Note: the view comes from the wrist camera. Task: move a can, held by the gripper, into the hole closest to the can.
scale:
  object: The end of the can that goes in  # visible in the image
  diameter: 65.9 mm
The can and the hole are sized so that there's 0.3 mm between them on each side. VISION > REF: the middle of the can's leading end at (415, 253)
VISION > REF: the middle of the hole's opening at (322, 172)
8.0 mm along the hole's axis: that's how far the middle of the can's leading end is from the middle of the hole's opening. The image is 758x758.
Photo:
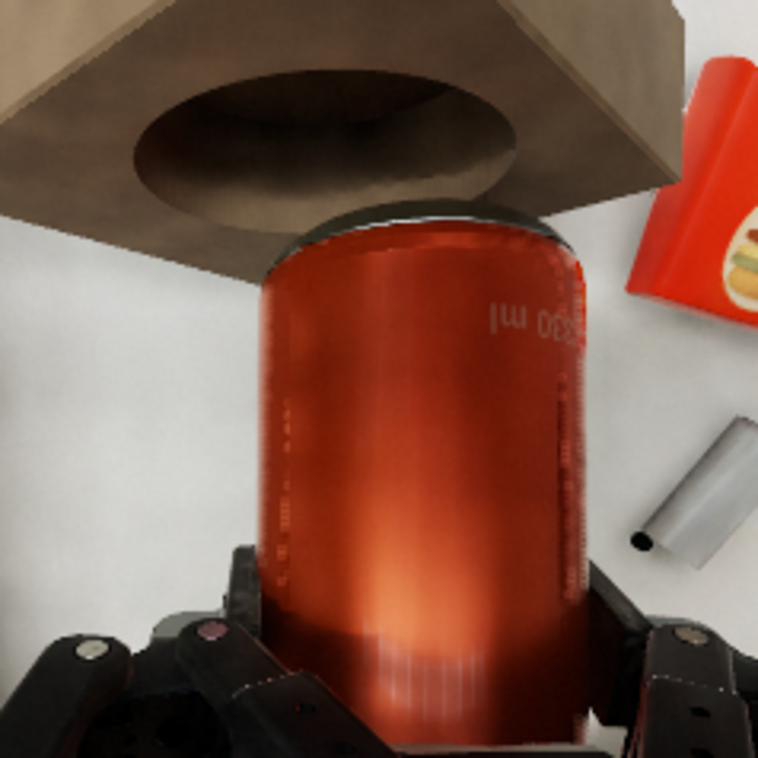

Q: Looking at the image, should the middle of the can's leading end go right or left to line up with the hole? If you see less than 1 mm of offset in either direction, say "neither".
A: Left
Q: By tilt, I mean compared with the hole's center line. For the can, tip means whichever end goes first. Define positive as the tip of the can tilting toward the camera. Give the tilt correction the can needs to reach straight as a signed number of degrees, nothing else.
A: 4
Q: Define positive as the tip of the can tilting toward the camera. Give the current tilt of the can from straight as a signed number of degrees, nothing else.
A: -4
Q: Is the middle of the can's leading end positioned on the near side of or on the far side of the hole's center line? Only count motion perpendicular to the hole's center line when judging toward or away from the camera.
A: Far side
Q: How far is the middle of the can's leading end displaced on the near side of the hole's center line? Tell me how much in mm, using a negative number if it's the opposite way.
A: -24.1
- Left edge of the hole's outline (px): (142, 183)
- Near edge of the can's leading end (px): (424, 192)
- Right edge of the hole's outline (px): (513, 160)
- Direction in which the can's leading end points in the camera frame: [0.00, -1.00, 0.03]
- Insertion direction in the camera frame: [-0.01, -1.00, -0.05]
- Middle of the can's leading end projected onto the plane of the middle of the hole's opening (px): (415, 214)
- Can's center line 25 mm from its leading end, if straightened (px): (414, 374)
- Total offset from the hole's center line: 30.0 mm
